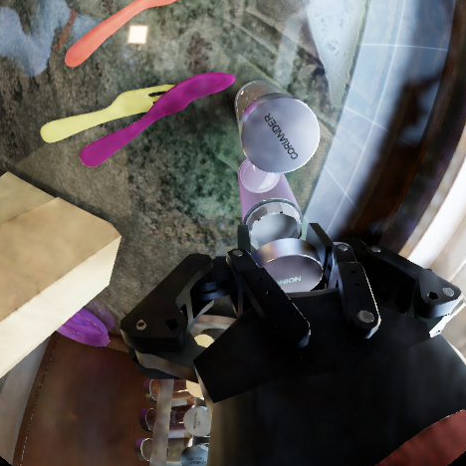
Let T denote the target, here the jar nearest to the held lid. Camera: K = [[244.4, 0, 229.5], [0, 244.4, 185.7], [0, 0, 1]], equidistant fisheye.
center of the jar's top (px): (275, 234)
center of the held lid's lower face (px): (283, 264)
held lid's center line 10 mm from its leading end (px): (285, 277)
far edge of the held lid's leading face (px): (287, 283)
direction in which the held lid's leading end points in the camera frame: [0.00, -0.51, 0.86]
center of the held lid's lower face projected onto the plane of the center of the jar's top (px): (276, 236)

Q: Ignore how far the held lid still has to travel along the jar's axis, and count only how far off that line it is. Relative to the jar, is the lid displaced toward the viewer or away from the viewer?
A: Away from the viewer

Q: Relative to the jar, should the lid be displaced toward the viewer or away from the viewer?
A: Toward the viewer
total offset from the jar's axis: 2.1 mm
